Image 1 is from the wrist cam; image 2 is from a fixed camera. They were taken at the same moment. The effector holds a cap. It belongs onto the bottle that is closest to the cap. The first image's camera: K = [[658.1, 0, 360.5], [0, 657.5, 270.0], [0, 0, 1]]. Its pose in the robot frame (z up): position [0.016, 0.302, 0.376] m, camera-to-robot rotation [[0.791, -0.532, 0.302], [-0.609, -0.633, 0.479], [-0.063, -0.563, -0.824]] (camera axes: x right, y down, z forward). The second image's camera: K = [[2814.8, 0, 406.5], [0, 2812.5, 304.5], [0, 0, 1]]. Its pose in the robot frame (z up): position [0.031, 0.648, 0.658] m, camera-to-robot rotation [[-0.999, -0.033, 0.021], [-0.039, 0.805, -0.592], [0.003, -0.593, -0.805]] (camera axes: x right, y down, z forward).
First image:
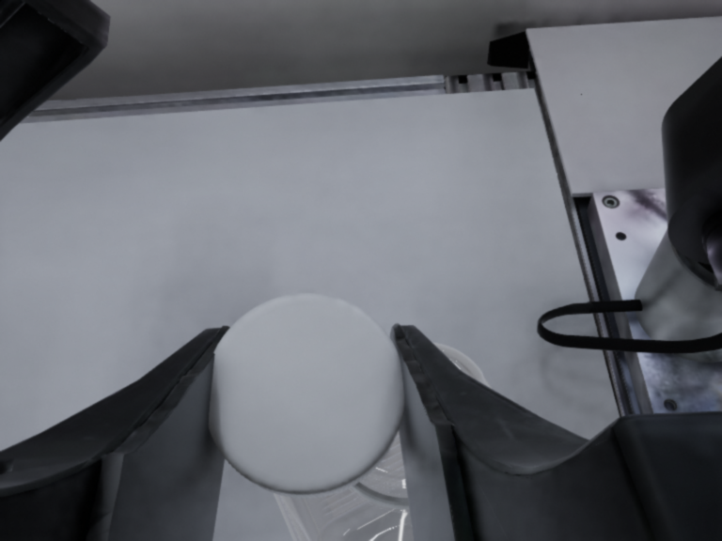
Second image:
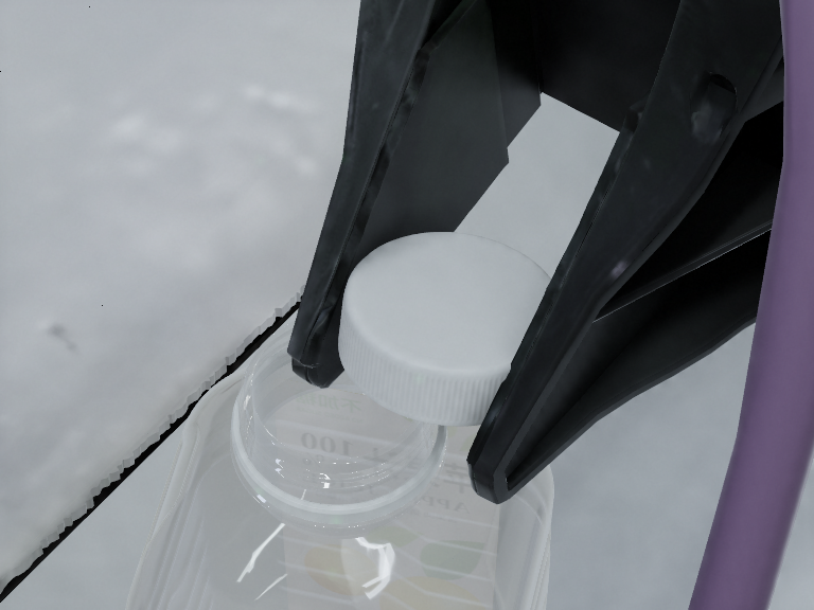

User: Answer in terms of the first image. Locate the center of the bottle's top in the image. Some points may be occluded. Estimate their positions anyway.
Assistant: [404, 403]
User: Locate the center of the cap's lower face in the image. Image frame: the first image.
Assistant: [308, 398]
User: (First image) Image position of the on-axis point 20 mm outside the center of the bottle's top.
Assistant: [404, 366]
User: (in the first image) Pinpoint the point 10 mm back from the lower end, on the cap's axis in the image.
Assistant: [305, 389]
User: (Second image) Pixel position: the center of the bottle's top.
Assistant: [337, 385]
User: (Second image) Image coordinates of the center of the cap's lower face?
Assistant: [447, 351]
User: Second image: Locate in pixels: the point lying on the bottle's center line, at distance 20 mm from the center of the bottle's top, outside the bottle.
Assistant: [335, 322]
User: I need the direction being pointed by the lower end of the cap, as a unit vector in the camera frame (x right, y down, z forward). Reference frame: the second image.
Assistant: [-0.09, 0.76, 0.65]
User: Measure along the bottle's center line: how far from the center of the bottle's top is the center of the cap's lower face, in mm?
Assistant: 21.2 mm
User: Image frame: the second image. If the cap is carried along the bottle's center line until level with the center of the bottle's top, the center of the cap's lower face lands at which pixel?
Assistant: [446, 418]
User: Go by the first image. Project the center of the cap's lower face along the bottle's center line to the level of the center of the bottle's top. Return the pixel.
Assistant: [320, 435]
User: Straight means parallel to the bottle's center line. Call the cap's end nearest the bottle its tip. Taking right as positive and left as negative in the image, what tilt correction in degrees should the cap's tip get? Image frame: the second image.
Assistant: 5°
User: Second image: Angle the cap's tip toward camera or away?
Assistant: away
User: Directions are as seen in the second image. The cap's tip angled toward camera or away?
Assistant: toward
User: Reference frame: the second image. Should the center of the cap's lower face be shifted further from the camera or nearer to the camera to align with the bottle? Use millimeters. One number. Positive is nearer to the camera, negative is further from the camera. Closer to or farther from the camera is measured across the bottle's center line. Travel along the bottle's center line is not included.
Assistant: -7.3
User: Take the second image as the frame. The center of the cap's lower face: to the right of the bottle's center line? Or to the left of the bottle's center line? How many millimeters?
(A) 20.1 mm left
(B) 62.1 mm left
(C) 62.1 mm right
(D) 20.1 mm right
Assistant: D
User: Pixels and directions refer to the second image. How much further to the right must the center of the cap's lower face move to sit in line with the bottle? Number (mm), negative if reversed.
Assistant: -20.1
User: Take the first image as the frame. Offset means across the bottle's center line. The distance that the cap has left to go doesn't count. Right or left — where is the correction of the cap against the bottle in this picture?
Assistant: Right
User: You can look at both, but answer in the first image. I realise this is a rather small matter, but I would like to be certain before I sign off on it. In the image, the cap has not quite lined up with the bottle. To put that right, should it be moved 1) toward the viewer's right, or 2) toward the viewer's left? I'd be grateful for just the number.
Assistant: 1
